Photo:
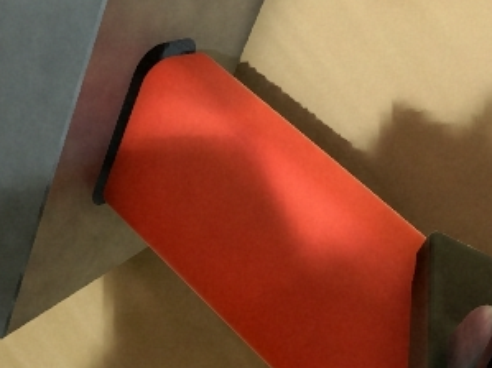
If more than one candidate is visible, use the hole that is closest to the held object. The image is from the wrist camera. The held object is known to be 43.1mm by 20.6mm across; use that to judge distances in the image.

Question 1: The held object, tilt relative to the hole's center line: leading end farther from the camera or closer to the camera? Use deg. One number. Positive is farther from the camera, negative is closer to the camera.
5
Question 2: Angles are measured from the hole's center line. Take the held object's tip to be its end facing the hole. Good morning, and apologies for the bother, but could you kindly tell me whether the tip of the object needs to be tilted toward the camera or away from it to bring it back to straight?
Toward
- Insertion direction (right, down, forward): [-0.81, -0.52, 0.28]
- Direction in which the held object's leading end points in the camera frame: [-0.72, -0.58, 0.38]
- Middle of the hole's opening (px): [144, 123]
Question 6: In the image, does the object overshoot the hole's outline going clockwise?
No.
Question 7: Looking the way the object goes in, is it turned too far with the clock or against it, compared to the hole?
Against it
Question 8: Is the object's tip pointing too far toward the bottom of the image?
No
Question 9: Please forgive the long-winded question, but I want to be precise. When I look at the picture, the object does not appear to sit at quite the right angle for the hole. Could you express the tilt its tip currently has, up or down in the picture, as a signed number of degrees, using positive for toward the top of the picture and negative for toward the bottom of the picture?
+7°
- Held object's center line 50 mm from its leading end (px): [309, 271]
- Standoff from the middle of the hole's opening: 2.2 mm
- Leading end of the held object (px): [155, 129]
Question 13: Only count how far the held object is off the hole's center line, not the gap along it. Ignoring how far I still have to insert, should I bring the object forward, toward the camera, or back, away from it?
I should bring it forward.
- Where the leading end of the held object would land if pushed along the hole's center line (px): [148, 124]
